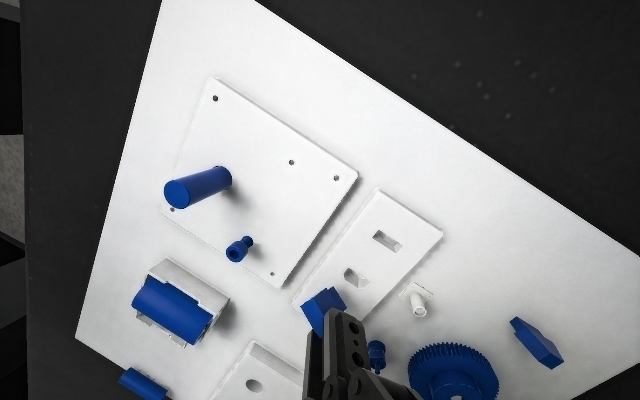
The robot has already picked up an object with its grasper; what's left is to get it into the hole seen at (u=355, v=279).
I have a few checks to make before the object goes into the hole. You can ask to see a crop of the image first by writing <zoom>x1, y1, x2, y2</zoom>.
<zoom>270, 240, 400, 370</zoom>
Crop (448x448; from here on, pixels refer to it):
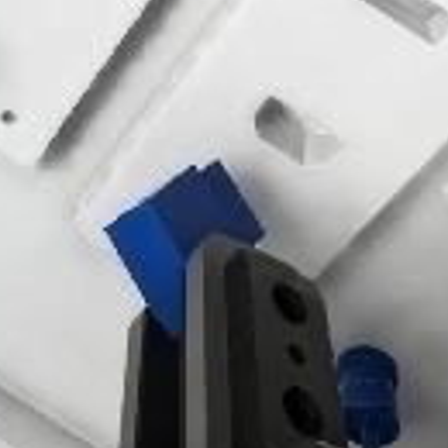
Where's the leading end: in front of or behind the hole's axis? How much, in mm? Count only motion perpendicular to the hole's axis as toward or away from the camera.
Behind, 8 mm
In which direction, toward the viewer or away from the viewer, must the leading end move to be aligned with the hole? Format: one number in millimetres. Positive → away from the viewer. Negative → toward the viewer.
-8
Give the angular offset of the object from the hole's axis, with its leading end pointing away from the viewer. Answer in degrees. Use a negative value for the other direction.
11
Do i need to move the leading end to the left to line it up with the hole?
No
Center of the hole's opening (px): (294, 136)
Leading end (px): (227, 204)
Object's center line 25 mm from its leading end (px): (161, 266)
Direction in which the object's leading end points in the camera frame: [0.51, -0.06, 0.86]
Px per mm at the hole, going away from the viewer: 4.1
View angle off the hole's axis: 36°
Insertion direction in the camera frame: [0.18, -0.30, 0.93]
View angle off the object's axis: 37°
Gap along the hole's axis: 13 mm
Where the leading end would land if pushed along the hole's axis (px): (235, 160)
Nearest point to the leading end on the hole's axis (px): (291, 180)
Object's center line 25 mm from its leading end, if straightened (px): (210, 307)
